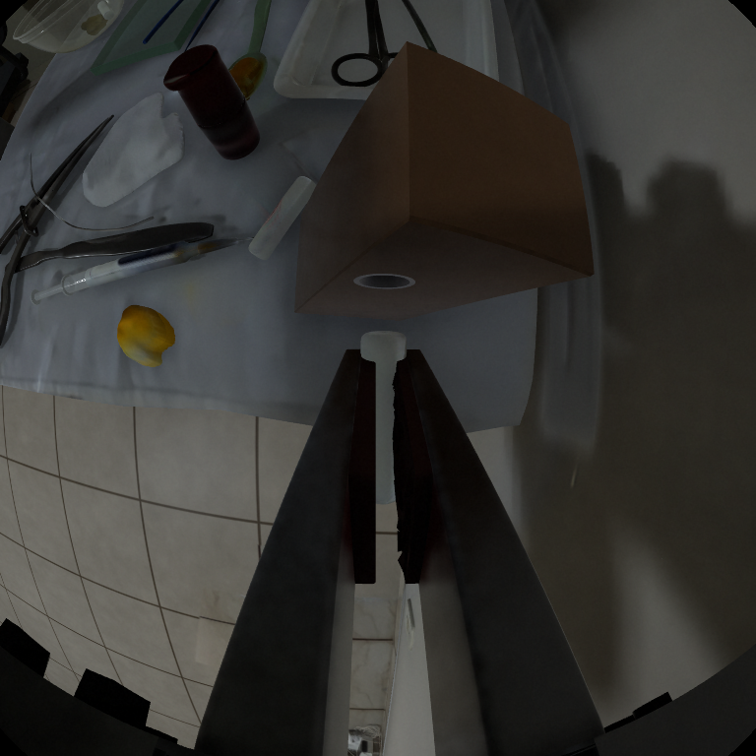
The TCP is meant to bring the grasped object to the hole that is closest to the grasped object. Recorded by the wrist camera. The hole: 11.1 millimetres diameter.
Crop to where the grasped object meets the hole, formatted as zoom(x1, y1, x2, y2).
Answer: zoom(240, 210, 550, 520)
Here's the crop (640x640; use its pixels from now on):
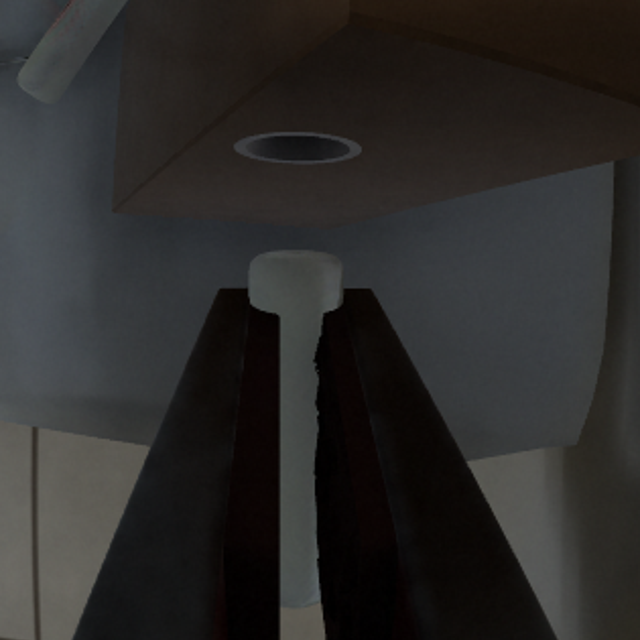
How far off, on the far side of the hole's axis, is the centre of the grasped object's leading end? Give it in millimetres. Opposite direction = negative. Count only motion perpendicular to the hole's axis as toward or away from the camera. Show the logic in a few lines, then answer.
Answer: Leading end at [296, 253], hole at [297, 149]
Gap along the axis ≈ 11.5 mm
Pushed straight in, it lands at [298, 144]
Its miss has a component of 4.8 px nearer to the camera
Scale that way ≈ 2.35 px/mm
Offset = 4.8 / 2.35 = 2.0 mm
Answer: -2.0
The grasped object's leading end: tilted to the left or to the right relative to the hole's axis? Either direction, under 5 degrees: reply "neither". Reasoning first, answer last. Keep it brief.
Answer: Leading end at [296, 253]
30 mm back along its center line: [294, 520]
If it were straight, that would be at [289, 541]
The difference has a component of 4.4 px to the right
At about 9.18 px/mm, that's 4.4 / 9.18 = 0.5 mm
Its rear end leans asin(0.5 / 30) = 1° that way, so its leading end points to the left
Answer: neither
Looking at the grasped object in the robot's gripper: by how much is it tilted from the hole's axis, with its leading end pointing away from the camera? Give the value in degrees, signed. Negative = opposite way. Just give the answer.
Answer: -12
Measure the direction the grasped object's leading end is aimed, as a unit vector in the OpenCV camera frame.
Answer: [0.00, -0.97, -0.23]
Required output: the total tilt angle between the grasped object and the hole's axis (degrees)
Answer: 12 degrees
